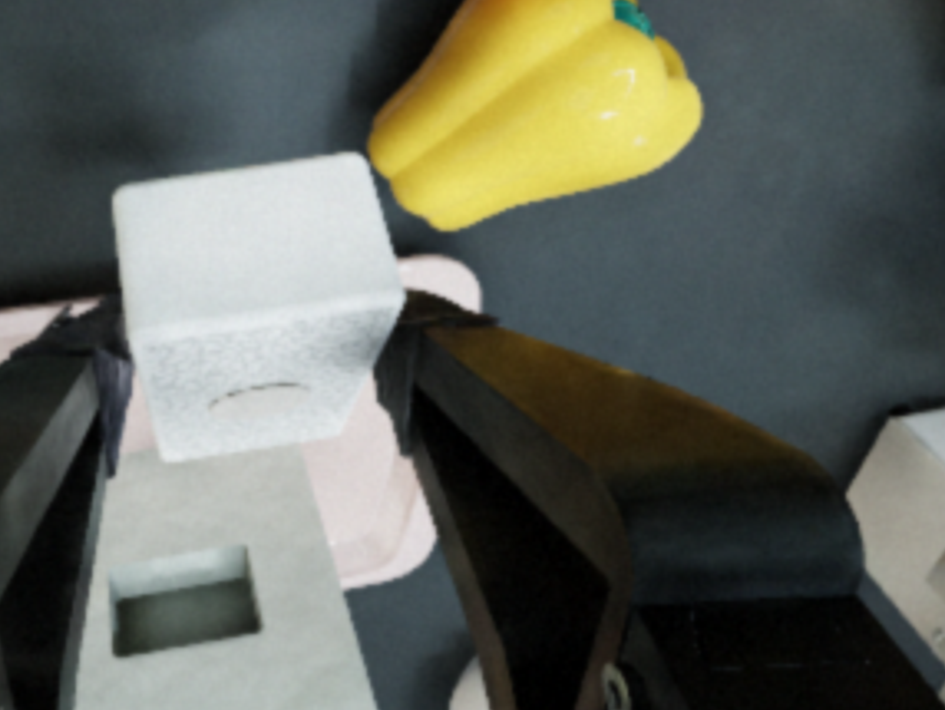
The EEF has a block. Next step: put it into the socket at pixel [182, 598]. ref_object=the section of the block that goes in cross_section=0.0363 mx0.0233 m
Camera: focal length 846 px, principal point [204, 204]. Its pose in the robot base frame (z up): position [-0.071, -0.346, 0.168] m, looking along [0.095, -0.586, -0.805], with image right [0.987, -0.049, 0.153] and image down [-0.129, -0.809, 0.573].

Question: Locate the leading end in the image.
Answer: [243, 394]
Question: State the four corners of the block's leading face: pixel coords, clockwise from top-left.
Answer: [151, 353], [315, 328], [340, 437], [165, 465]
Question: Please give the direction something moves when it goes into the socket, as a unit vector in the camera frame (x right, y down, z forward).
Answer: [0.07, 0.81, 0.59]
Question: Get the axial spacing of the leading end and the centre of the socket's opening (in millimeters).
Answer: 72.5 mm
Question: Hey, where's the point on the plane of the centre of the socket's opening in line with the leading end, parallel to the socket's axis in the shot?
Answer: [255, 586]
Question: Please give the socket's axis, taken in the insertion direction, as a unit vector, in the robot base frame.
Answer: [0.02, -1.00, 0.00]
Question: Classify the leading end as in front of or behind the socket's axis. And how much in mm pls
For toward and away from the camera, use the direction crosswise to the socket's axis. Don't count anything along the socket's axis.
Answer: Behind, 0.8 mm
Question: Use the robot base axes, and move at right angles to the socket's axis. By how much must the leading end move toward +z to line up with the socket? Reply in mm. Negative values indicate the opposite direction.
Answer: -0.3
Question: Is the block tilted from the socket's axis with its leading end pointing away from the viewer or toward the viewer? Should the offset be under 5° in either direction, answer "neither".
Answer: Away
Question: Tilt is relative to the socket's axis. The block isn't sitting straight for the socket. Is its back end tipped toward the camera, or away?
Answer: Toward
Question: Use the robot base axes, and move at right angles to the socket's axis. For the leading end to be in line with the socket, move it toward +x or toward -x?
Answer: -x
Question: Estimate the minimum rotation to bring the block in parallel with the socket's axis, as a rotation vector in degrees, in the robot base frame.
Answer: [-25, -1, -2]
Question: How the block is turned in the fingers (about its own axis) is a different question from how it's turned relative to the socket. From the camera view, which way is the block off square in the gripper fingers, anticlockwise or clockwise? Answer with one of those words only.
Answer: anticlockwise
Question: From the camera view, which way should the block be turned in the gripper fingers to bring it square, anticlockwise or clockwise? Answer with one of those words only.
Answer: clockwise
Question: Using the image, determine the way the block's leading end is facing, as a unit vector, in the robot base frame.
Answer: [0.05, -0.91, -0.42]
